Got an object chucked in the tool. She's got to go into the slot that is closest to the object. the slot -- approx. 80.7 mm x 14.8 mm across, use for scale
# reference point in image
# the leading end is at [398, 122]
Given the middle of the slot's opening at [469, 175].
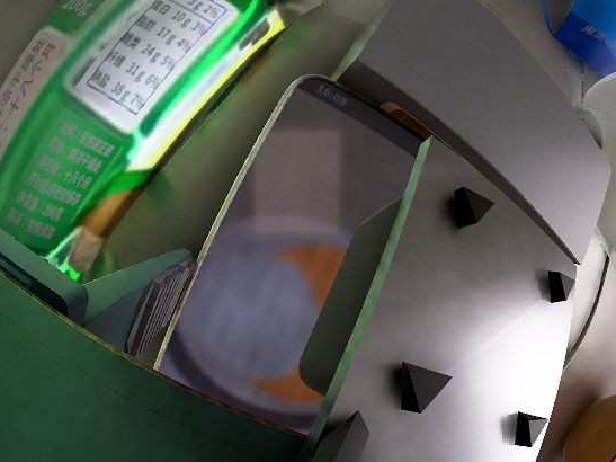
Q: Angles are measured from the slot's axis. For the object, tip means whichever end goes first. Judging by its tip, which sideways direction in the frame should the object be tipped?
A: Left
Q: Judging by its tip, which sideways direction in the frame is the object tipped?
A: Right
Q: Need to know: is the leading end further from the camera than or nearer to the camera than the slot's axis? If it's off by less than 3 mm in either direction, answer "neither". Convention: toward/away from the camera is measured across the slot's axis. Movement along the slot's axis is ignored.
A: Nearer
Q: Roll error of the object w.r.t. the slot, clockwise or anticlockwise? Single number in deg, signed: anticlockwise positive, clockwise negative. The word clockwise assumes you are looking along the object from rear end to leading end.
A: 5.7
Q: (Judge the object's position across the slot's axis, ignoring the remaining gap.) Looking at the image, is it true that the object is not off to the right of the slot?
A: Yes
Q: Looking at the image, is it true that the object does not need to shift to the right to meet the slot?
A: No
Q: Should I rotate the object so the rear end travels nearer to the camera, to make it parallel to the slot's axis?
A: Yes
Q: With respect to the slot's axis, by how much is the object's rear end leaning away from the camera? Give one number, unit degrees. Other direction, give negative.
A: 6.2
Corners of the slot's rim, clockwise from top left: [380, 116], [398, 107], [536, 230], [513, 226]
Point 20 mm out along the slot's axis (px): [448, 219]
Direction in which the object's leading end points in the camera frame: [0.49, -0.84, -0.22]
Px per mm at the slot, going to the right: 2.5
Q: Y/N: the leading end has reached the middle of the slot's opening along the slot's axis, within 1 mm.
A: Yes
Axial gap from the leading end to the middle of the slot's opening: 0.4 mm
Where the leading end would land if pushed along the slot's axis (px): [399, 121]
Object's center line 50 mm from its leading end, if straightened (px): [331, 245]
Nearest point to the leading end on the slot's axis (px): [469, 176]
